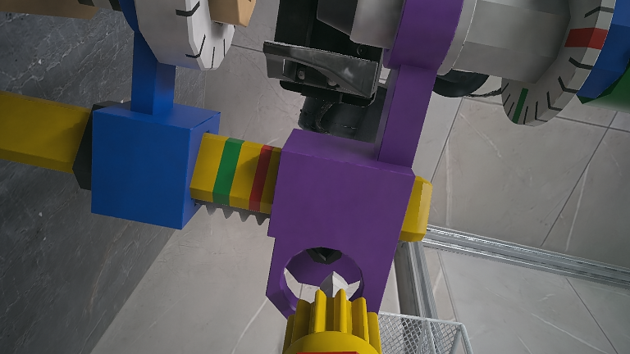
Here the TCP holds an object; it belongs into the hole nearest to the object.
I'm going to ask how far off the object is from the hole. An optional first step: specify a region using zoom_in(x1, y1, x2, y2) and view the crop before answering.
zoom_in(240, 184, 410, 354)
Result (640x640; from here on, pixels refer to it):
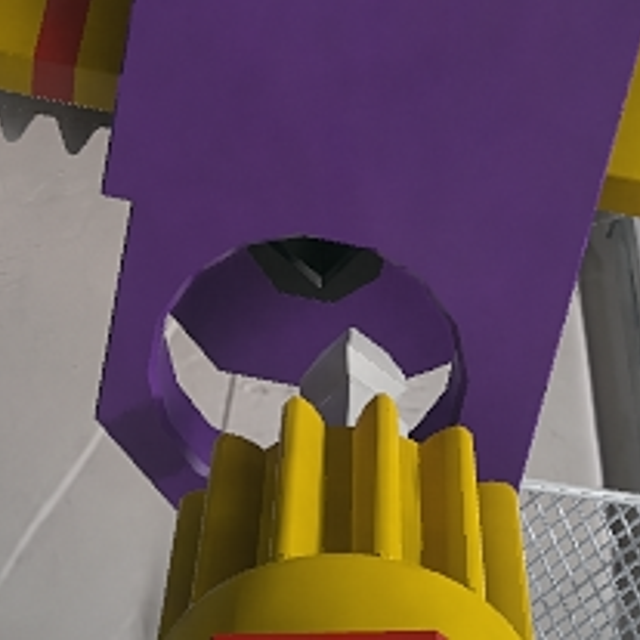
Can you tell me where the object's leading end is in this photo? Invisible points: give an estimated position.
(353, 353)
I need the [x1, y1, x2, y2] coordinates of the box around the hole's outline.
[269, 193, 368, 282]
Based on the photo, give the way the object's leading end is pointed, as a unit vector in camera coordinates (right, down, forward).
[0.05, -0.39, 0.92]
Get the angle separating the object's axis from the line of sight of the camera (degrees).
37
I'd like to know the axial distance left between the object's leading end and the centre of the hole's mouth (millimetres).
30.0
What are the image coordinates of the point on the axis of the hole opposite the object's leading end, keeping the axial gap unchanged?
(305, 389)
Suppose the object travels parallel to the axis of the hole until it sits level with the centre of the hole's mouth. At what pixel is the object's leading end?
(358, 207)
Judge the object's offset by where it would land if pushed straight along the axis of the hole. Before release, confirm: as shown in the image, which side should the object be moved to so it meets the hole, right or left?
Left
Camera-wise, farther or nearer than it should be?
Nearer
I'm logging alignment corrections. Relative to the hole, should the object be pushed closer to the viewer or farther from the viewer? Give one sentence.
It should be pushed farther from the viewer.
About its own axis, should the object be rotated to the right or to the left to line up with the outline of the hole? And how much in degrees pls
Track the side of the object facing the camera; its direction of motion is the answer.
1° right
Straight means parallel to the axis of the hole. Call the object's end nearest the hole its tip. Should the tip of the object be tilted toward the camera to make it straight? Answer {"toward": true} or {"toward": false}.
{"toward": false}
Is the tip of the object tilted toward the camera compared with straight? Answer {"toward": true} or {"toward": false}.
{"toward": true}
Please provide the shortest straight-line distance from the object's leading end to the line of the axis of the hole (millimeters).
5.8
